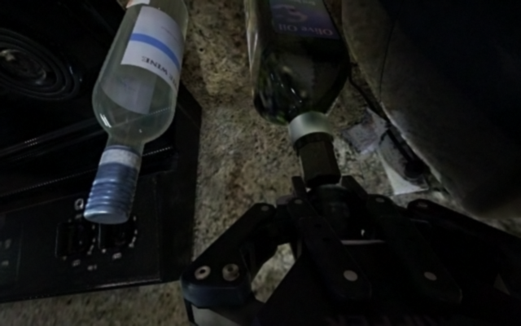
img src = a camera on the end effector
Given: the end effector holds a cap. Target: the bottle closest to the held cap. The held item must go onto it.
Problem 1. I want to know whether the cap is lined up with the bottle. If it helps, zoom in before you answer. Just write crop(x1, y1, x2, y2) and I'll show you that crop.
crop(280, 150, 380, 250)
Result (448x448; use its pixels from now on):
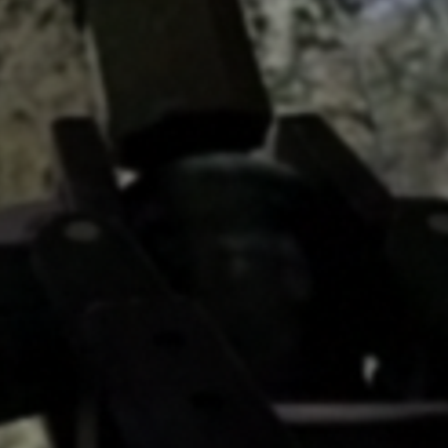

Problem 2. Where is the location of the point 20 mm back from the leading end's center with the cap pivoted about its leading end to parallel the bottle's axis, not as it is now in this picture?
(239, 350)

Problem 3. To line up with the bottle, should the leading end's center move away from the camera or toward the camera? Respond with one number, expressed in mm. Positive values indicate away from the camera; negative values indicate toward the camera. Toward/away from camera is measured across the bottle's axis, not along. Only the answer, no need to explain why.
-2.6

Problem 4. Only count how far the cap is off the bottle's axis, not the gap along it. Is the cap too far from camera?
Yes

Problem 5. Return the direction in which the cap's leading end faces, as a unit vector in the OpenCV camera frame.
[0.01, -0.74, 0.68]

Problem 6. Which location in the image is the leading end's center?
(206, 216)

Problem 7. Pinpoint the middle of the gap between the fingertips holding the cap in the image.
(183, 167)

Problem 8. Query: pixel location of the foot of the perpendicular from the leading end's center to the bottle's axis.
(206, 210)

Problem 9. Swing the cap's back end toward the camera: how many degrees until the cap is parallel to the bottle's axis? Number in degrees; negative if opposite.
-13

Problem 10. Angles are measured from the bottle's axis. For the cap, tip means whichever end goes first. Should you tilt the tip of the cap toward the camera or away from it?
toward

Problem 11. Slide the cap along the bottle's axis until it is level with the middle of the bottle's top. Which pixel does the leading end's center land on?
(190, 150)

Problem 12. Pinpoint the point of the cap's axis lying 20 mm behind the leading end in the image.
(234, 339)

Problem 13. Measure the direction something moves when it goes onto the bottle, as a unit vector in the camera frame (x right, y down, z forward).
[-0.08, -0.85, 0.51]

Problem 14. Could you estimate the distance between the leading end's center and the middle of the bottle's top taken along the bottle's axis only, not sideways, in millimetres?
11.0 mm

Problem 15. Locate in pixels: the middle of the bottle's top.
(190, 143)
